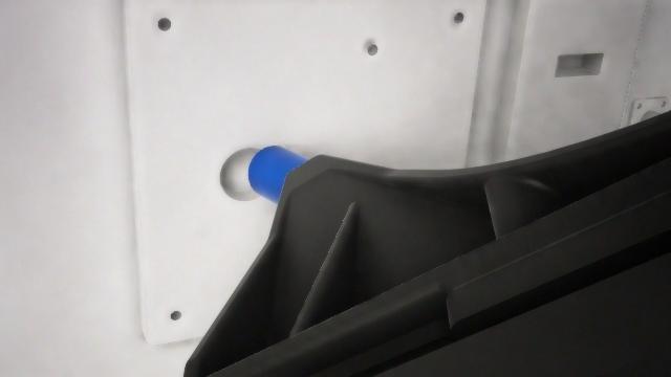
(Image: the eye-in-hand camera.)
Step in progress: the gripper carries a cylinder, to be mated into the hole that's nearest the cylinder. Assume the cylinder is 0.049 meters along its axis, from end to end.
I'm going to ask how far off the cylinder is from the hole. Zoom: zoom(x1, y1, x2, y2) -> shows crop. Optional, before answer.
zoom(200, 80, 370, 250)
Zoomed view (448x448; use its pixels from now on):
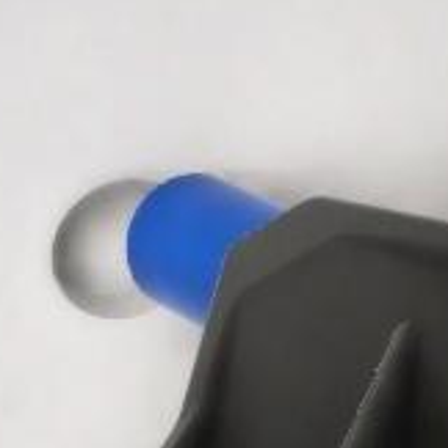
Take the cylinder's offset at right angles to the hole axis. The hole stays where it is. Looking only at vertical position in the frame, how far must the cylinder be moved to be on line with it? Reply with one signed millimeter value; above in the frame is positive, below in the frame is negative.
-1.1 mm
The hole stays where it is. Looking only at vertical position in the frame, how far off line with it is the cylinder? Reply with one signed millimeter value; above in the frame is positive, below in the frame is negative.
+1.1 mm
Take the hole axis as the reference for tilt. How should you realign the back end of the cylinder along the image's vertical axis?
Tilt it down
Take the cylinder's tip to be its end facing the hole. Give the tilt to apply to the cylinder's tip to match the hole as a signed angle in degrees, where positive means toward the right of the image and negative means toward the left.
+8°
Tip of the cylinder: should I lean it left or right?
Right.
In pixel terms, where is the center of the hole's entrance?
(126, 250)
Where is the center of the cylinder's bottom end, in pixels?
(188, 240)
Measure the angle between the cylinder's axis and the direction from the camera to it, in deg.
29
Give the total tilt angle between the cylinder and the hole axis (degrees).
11
